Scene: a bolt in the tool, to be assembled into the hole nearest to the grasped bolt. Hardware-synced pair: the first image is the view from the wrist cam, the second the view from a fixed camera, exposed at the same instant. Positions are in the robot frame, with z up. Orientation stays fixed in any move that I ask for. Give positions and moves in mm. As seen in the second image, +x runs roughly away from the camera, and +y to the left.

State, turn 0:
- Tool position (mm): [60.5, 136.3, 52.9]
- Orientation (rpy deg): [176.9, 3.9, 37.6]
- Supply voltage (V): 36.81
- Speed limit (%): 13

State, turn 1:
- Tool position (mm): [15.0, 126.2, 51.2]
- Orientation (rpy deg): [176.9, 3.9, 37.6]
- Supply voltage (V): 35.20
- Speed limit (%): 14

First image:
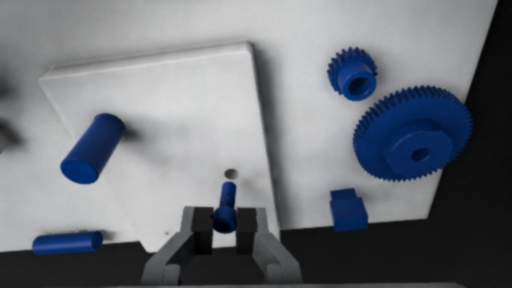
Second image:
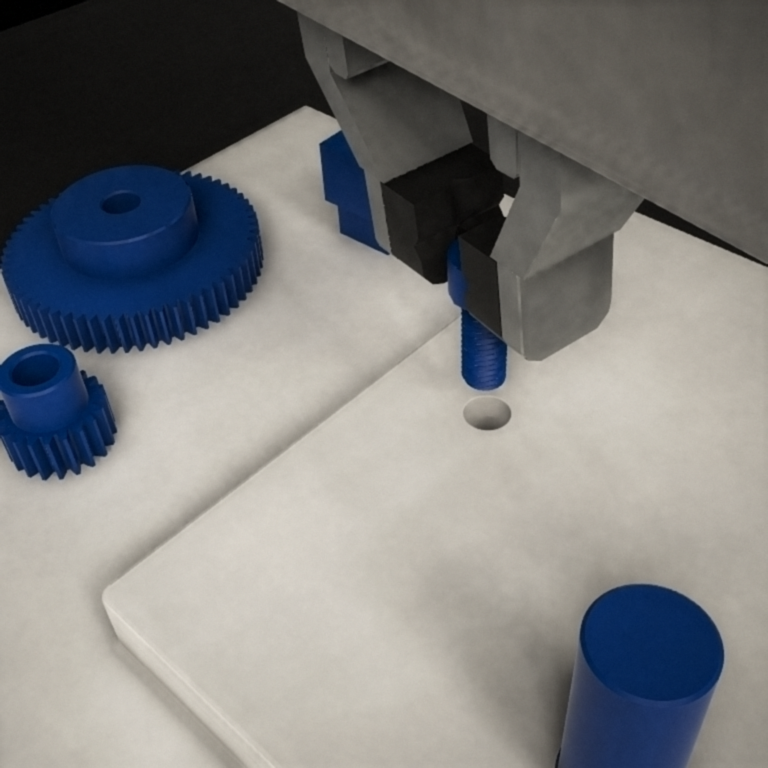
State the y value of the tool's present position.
126.2 mm

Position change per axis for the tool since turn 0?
[-45.5, -10.1, -1.7]

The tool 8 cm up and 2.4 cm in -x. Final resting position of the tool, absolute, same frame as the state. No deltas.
[-9.0, 126.2, 131.2]

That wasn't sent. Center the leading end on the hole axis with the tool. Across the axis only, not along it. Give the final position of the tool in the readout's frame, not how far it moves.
[16.6, 125.3, 51.2]
